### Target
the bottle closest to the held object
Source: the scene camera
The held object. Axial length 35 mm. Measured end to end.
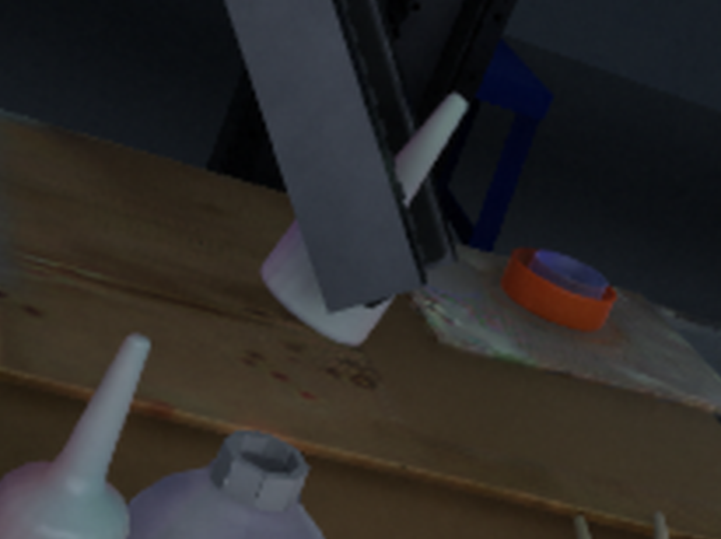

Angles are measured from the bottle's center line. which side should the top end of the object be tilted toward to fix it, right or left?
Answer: left
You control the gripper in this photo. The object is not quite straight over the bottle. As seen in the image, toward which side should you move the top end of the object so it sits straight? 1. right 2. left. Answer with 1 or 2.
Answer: 2
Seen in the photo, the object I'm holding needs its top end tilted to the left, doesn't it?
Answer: Yes
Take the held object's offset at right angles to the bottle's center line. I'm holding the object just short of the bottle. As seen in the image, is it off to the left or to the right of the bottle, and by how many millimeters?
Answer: To the left, 2.3 mm
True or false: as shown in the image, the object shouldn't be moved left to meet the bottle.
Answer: True
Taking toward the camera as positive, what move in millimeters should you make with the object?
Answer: -4.2 mm
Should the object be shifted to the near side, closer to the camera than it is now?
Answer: No
